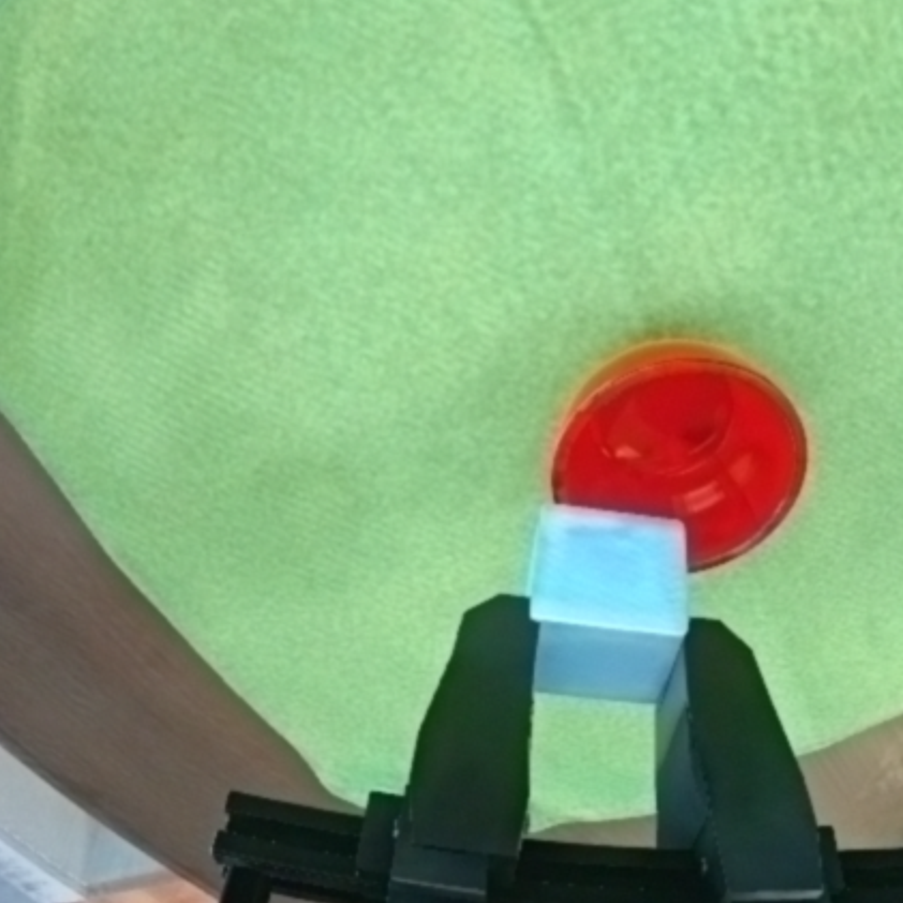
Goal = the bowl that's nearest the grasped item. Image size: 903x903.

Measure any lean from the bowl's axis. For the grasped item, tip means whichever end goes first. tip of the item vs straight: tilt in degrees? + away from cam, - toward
-10.5°
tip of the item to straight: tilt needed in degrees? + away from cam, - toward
+10.5°
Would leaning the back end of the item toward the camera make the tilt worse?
No
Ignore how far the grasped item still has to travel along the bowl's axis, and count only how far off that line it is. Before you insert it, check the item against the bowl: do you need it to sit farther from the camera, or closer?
Closer
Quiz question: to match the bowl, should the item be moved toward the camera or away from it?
Toward it
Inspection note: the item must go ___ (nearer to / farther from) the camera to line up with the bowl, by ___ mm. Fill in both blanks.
Nearer to, 5.6 mm
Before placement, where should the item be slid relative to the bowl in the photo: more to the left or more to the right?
It should be slid more to the right.
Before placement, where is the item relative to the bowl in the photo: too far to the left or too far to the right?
It's too far to the left.
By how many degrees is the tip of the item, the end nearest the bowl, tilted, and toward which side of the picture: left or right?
9.5° to the right
